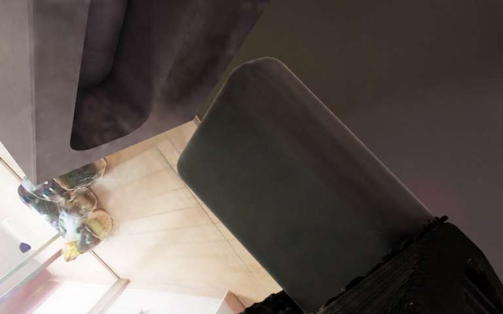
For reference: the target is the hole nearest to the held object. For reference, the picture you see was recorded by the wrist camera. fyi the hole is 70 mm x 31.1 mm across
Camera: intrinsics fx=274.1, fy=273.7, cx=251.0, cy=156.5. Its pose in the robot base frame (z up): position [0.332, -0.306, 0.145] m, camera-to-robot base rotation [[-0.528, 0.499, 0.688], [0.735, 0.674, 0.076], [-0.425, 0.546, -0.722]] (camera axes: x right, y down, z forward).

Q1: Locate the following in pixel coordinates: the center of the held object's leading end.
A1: (212,113)
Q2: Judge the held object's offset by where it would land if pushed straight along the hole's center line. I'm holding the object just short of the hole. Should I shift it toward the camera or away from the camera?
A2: I should shift it toward the camera.
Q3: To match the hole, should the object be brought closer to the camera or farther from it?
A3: Closer
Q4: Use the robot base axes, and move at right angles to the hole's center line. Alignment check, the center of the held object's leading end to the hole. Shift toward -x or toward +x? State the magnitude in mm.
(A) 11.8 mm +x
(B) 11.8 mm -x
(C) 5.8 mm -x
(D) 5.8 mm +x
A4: B
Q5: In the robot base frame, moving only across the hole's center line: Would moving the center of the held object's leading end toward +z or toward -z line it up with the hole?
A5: +z
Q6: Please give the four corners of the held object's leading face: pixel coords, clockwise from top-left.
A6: (231,62), (263,53), (201,144), (172,162)
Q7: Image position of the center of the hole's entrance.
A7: (129,79)
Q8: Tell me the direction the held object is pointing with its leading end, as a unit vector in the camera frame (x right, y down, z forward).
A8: [-0.69, -0.73, 0.06]
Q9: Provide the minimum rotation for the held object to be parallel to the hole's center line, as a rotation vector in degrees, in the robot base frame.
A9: [3, 0, -2]
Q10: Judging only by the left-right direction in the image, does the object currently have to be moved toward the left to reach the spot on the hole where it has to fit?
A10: Yes
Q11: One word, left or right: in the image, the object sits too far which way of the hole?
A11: right
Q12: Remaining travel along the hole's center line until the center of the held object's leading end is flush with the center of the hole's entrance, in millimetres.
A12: 15.6 mm
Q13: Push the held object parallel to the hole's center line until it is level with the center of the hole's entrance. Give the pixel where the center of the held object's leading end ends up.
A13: (188,85)
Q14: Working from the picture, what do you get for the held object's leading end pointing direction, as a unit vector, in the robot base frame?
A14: [0.04, -0.99, -0.15]
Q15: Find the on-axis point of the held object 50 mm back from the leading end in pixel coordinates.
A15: (298,203)
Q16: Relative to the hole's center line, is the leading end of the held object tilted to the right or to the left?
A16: left
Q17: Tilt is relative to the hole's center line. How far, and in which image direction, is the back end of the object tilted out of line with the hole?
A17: 4° to the right
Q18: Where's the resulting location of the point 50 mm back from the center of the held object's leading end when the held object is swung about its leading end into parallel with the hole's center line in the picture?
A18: (291,209)
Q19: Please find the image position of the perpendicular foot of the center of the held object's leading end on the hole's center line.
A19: (161,119)
